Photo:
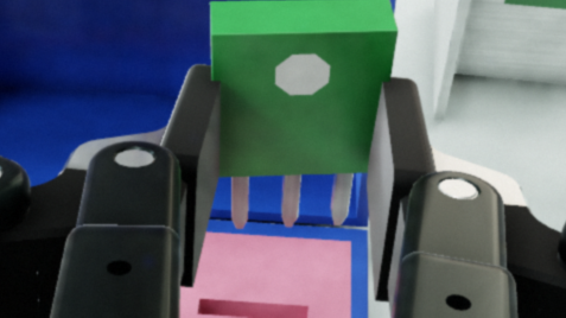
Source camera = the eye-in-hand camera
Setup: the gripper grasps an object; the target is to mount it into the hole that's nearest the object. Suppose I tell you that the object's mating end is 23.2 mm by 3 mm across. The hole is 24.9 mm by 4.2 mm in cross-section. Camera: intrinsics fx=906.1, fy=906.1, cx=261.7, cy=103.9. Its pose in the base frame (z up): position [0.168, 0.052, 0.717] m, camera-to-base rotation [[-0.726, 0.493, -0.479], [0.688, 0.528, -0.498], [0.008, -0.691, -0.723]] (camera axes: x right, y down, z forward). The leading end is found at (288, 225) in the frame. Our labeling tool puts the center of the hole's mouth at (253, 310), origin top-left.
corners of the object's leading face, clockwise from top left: (235, 223), (341, 220), (342, 227), (235, 231)
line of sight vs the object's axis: 39°
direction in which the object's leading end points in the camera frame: [-0.02, 0.72, 0.69]
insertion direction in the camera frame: [-0.01, 0.69, 0.72]
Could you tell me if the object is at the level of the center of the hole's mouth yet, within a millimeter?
no
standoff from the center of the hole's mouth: 29.8 mm
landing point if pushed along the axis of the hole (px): (284, 303)
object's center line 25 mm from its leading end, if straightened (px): (292, 144)
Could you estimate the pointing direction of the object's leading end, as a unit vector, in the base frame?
[0.04, 0.02, -1.00]
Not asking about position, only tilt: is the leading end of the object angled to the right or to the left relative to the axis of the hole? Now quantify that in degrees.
1° left
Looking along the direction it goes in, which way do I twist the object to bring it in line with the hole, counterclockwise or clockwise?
Twist it 8° clockwise.
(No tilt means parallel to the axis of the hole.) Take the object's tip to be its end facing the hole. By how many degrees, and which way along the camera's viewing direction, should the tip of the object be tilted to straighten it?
3° away from the camera
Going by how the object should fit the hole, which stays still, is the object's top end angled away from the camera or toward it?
The top end is angled 3 degrees away from the camera.
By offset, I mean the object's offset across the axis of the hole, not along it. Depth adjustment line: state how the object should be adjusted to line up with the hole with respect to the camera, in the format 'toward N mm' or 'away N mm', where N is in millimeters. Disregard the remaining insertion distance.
toward 1.9 mm
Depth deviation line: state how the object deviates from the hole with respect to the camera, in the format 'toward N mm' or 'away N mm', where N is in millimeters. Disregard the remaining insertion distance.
away 1.9 mm
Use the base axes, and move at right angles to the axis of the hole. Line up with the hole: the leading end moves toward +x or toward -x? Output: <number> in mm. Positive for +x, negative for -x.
6.4
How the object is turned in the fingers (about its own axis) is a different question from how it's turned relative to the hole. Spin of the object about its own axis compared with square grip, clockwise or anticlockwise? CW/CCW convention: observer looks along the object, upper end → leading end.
anticlockwise
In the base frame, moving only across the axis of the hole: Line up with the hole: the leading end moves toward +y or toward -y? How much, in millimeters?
3.7 mm -y
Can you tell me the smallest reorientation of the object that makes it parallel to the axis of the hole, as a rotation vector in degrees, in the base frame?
[-1, 2, 0]
